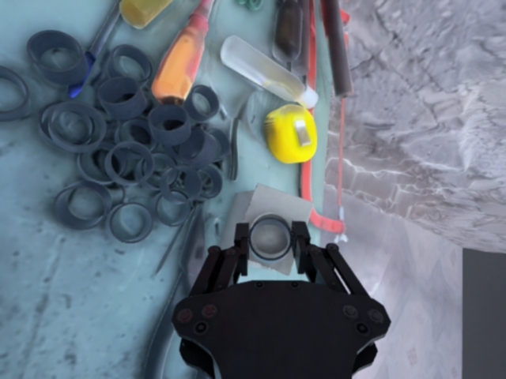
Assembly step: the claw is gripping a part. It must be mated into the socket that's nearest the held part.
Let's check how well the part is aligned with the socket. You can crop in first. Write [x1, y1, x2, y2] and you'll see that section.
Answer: [190, 200, 310, 320]
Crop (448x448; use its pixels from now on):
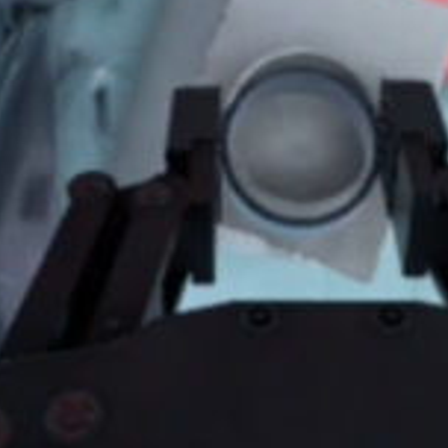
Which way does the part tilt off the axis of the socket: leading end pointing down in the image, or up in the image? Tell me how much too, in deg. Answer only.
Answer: down, 9°
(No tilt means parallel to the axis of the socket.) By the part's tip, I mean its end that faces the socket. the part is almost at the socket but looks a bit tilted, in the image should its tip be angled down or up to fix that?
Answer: its tip should be angled up.
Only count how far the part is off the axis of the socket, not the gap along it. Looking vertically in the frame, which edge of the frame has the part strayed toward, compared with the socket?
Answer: The bottom edge
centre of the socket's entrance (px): (301, 123)
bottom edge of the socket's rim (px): (303, 203)
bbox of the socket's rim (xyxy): [225, 47, 379, 203]
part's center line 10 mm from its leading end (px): (299, 148)
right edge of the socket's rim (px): (379, 123)
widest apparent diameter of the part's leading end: 154 px
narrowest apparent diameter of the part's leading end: 150 px
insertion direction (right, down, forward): [0.07, 0.24, 0.97]
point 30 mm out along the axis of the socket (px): (300, 111)
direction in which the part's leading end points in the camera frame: [0.02, 0.39, 0.92]
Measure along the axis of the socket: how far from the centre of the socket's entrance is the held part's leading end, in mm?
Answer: Unclear from nearly end-on: roughly 0 to 21 mm. A side view would help.
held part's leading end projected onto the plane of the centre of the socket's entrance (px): (298, 161)
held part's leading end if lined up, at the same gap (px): (301, 119)
